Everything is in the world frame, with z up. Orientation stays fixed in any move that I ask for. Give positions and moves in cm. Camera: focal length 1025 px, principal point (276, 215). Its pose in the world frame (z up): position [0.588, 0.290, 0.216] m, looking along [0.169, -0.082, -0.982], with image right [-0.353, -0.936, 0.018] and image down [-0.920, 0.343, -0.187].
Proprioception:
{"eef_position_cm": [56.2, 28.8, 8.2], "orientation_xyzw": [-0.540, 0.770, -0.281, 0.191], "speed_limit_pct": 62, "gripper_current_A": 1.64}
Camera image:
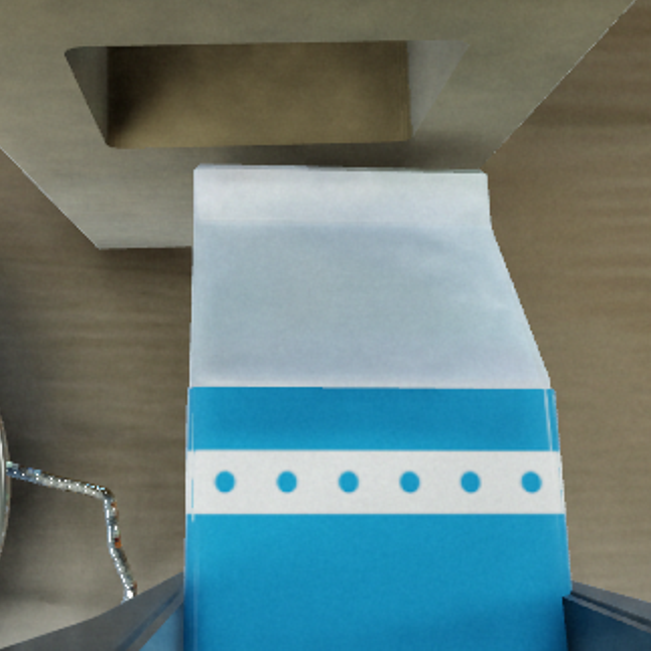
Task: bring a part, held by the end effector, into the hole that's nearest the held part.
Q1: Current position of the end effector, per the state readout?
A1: [56.2, 28.8, 8.2]

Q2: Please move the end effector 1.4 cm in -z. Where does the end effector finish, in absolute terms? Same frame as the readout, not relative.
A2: [56.2, 28.8, 6.8]

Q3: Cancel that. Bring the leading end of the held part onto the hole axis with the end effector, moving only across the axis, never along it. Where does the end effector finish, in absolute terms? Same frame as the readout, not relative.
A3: [56.5, 29.8, 9.9]
